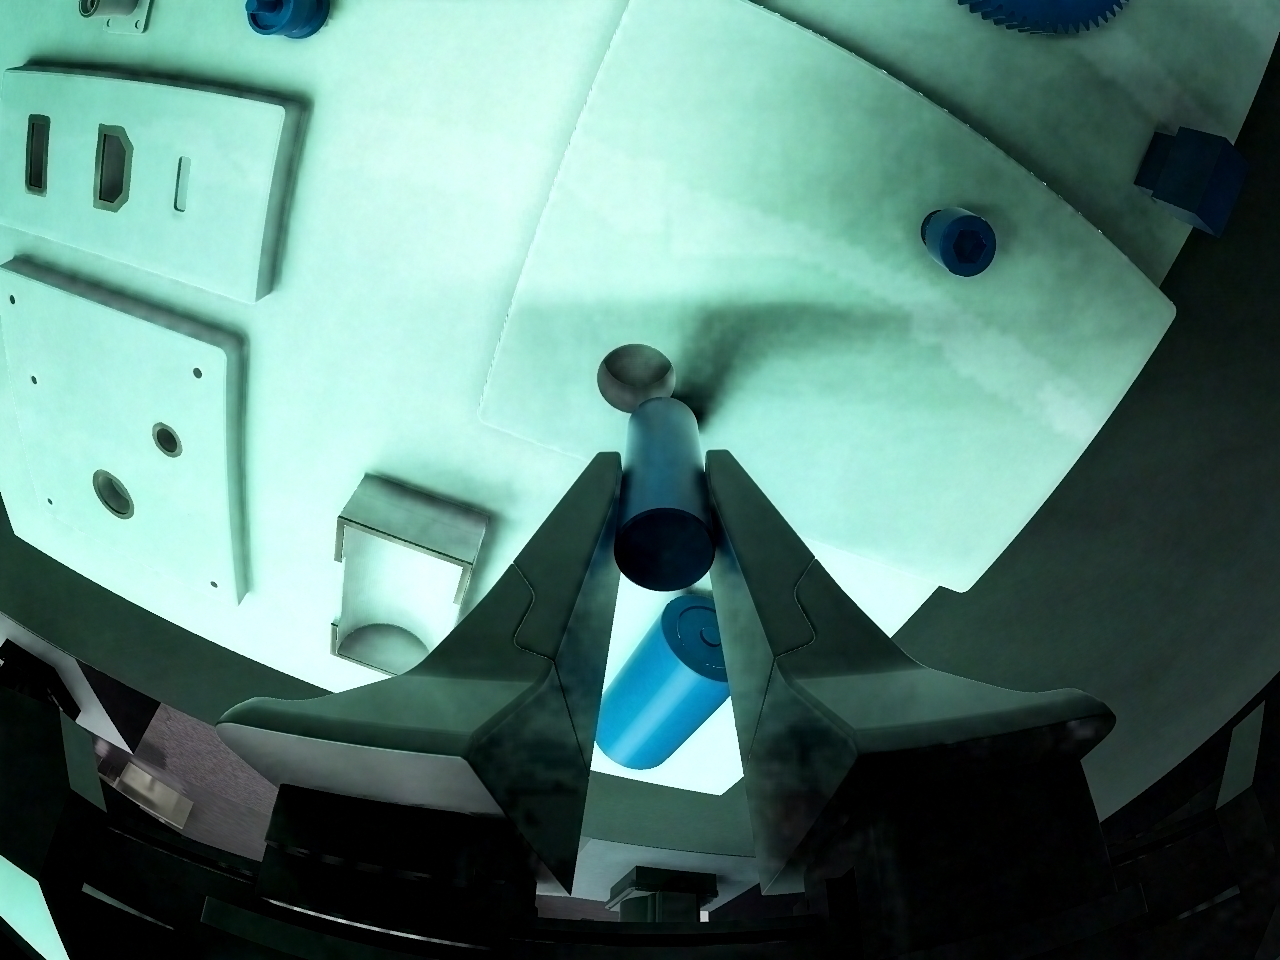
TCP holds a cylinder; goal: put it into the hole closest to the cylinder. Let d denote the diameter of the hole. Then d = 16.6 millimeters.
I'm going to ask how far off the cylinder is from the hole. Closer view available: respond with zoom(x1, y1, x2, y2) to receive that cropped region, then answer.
zoom(540, 240, 950, 650)
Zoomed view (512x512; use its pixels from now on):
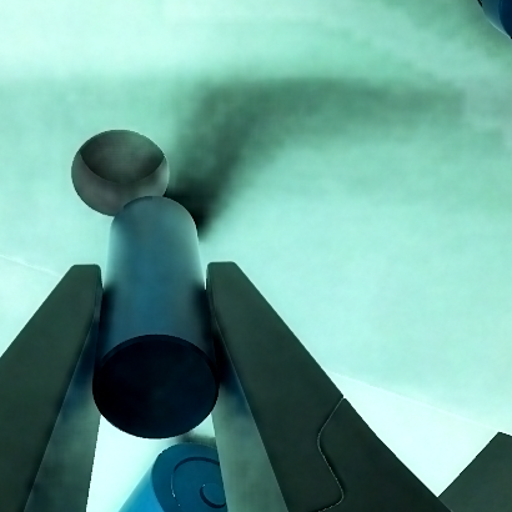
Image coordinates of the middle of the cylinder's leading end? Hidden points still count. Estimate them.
[153, 235]
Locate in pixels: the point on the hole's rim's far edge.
[119, 217]
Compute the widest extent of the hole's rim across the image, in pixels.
97
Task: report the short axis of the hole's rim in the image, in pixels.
87
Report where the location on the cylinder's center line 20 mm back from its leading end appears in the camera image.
[154, 285]
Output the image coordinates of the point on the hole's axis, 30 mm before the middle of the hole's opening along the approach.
[112, 267]
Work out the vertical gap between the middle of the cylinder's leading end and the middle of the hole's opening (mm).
1.6
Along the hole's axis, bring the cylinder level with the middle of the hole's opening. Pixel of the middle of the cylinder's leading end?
[153, 231]
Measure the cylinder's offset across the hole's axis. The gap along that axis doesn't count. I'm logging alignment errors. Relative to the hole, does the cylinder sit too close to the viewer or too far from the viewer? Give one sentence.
It sits too far from the viewer.
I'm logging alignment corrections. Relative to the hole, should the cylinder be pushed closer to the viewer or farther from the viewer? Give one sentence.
It should be pushed closer to the viewer.
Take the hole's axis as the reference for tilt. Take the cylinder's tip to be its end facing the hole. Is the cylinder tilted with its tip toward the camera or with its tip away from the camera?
It's tilted 7° with its tip away from the camera.
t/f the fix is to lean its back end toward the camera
false
